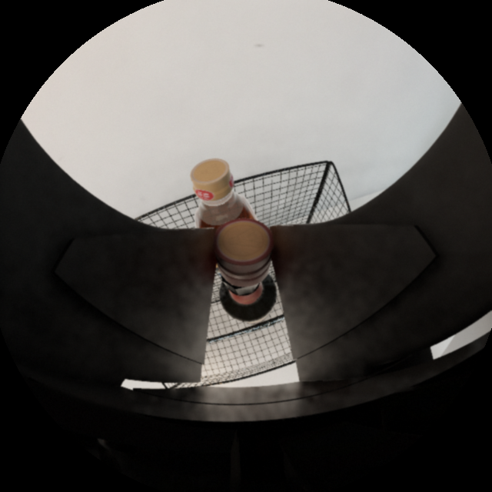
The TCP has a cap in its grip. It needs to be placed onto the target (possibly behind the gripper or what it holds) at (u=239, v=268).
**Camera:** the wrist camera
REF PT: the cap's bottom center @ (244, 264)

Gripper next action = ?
Swing the cap's rear end 6 deg left and 11 deg towards the camera, pivoting on its bottom. Move the cap 3.6 mm left. Then guide it straight on.
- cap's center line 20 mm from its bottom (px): (243, 244)
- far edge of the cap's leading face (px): (237, 245)
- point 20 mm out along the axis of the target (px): (235, 256)
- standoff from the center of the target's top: 5.3 mm
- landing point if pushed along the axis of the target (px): (245, 267)
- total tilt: 12 deg
